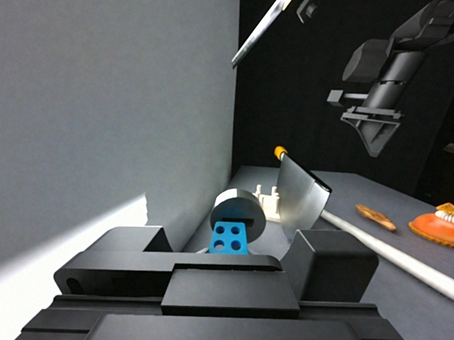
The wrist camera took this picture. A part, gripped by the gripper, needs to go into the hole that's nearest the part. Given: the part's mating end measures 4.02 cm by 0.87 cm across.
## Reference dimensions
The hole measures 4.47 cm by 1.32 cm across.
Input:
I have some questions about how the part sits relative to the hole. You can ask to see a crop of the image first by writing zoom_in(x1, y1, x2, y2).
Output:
zoom_in(180, 180, 280, 280)
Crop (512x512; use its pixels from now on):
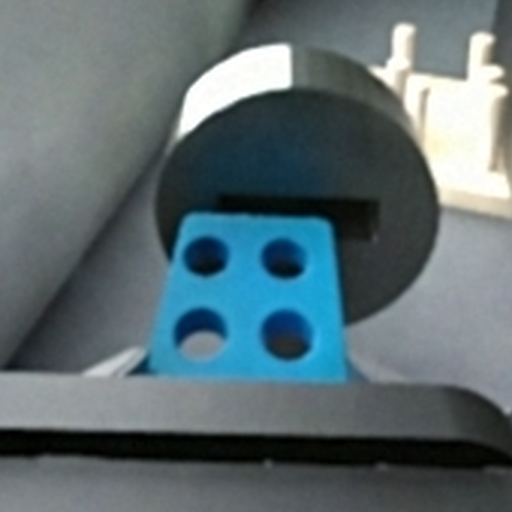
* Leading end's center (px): [256, 226]
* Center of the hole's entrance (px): [296, 218]
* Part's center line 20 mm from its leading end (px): [253, 293]
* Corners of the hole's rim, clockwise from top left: [213, 194], [380, 199], [377, 241], [214, 235]
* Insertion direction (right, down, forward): [0.05, -0.26, 0.96]
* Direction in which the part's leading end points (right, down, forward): [0.06, -0.42, 0.90]
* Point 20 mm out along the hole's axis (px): [298, 271]
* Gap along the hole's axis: 4 mm
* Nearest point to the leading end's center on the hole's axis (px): [296, 228]
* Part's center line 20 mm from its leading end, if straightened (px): [254, 282]
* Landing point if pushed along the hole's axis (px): [257, 215]

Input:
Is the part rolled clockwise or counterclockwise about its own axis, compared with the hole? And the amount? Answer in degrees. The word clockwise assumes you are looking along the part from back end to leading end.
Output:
Counterclockwise, 1.1°

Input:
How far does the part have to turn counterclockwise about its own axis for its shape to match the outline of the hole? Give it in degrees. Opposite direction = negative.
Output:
-1.1

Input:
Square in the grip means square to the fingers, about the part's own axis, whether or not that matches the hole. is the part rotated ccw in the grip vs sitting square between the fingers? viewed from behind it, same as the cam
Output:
yes

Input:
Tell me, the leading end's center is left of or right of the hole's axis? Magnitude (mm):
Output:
Left, 11 mm

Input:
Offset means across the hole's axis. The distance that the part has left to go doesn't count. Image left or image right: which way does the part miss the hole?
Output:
Image left

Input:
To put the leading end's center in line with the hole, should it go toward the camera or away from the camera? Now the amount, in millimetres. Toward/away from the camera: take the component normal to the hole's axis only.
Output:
0 mm

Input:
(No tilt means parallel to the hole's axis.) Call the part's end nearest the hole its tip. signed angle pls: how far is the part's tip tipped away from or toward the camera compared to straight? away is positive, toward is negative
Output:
-10.2°

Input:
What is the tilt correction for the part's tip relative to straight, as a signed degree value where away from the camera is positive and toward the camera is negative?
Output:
+10.2°
